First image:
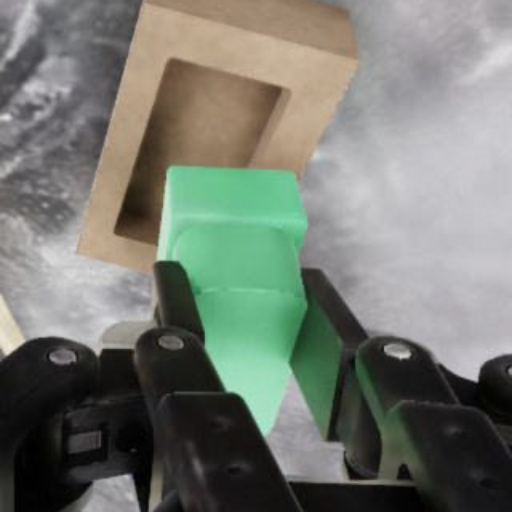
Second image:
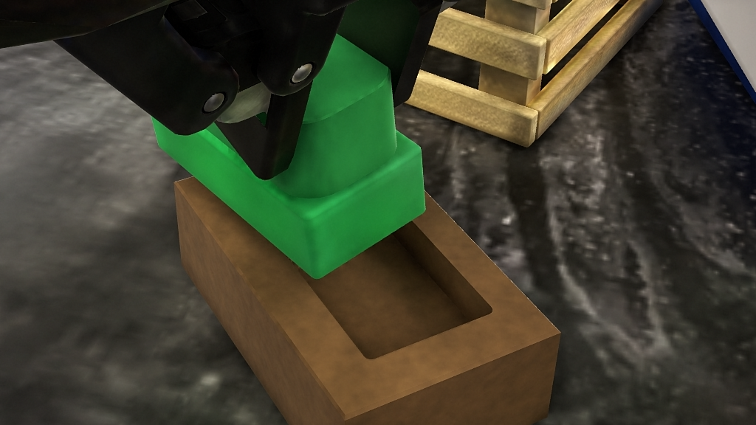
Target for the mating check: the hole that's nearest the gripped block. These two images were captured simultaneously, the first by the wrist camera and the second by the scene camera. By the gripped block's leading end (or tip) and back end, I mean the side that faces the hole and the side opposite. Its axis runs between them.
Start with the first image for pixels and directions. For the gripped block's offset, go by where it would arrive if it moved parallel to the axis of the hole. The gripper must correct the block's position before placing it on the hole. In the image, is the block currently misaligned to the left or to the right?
To the right
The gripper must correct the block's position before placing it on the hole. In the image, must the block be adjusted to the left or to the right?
To the left
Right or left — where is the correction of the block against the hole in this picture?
Left
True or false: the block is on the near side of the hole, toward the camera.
False
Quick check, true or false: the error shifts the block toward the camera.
False
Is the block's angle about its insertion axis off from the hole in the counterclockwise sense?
Yes.
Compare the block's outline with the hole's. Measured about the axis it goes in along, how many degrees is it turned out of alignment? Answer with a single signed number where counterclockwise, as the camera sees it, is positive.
+10 degrees
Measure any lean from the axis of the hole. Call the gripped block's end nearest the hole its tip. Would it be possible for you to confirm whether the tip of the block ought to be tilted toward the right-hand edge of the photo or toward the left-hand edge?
It ought to be tilted toward the right-hand edge.
